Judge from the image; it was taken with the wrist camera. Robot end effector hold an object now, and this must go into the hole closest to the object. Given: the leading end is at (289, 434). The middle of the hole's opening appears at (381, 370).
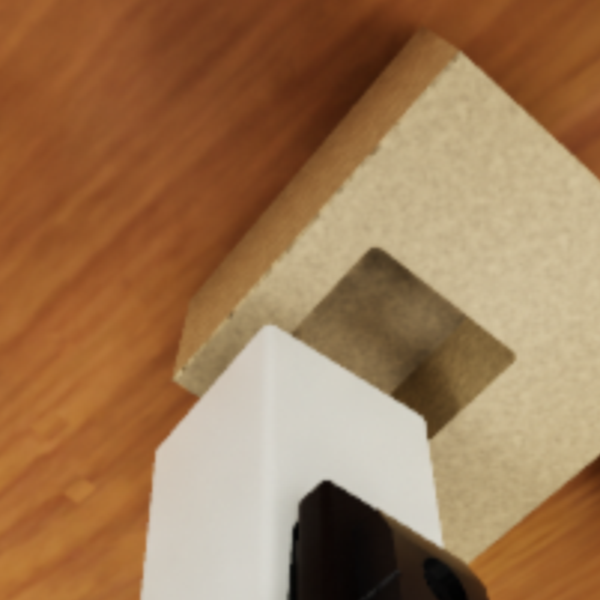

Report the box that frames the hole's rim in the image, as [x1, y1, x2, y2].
[244, 242, 519, 478]

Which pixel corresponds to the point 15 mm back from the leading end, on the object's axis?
(290, 495)

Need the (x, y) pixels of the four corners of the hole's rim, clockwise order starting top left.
(374, 242), (519, 356), (388, 478), (244, 383)

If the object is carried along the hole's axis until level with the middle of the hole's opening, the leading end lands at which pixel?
(288, 396)

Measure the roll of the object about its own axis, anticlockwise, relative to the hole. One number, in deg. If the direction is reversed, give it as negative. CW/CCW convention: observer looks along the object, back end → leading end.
2

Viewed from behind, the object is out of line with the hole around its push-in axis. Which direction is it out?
Counterclockwise

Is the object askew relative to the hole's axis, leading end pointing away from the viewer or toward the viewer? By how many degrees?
4° toward

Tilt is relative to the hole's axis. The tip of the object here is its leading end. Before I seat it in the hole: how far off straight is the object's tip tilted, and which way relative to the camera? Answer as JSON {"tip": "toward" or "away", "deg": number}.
{"tip": "toward", "deg": 4}

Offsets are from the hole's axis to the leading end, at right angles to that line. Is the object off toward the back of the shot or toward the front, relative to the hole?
Toward the back

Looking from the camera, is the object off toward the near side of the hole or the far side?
Far side
